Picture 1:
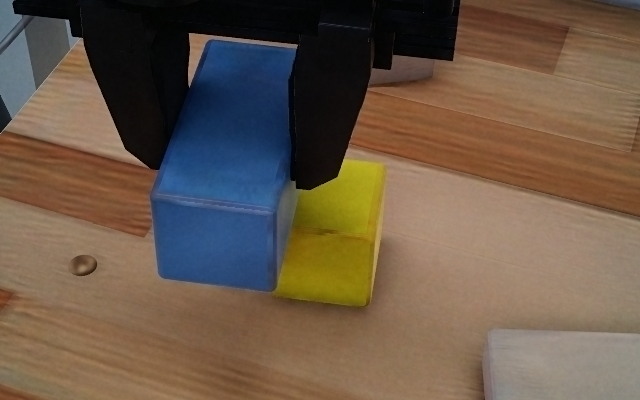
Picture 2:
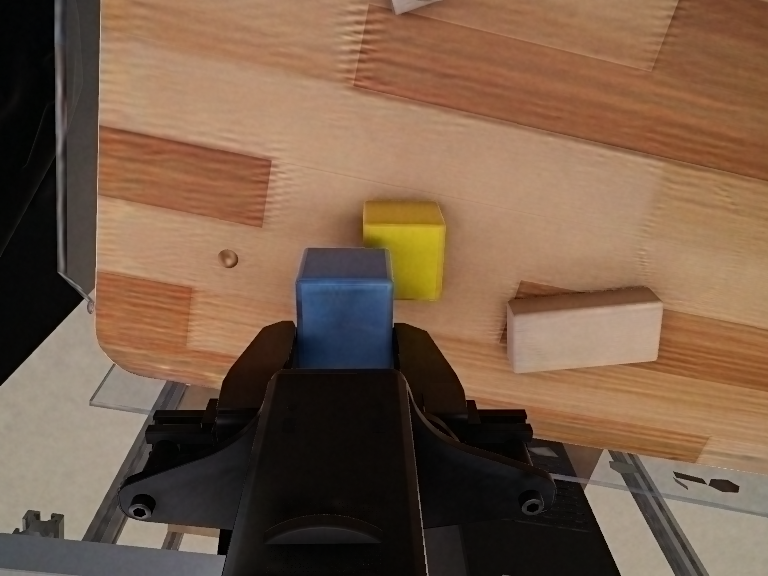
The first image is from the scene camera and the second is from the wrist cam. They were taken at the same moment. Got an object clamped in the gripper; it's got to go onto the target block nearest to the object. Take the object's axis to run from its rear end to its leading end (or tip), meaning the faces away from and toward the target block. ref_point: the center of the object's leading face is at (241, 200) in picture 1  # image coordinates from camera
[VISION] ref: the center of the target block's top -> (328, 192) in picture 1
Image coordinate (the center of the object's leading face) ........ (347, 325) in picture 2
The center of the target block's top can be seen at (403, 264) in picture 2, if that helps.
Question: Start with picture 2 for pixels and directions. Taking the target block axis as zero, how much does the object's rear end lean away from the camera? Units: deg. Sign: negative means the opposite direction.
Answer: 0
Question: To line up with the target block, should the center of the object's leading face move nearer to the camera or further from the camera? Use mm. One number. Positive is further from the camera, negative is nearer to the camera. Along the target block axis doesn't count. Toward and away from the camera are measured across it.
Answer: -18
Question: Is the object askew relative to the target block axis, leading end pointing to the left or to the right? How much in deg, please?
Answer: 0°
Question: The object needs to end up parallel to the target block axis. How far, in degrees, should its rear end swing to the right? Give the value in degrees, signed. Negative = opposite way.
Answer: 0
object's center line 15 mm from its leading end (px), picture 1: (239, 158)
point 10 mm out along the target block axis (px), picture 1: (328, 166)
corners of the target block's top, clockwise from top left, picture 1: (285, 149), (387, 161), (374, 239), (265, 225)
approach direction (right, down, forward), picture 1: [-0.01, 0.71, 0.71]
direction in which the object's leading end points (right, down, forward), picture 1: [-0.02, 0.71, 0.70]
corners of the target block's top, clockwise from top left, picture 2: (363, 223), (446, 224), (440, 302), (362, 301)
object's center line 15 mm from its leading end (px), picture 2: (346, 347)
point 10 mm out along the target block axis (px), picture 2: (405, 275)
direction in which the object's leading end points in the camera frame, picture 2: [-0.03, -0.42, 0.91]
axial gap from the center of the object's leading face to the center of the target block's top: 12 mm
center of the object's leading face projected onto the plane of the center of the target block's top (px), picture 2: (348, 310)
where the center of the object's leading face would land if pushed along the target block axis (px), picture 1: (242, 233)
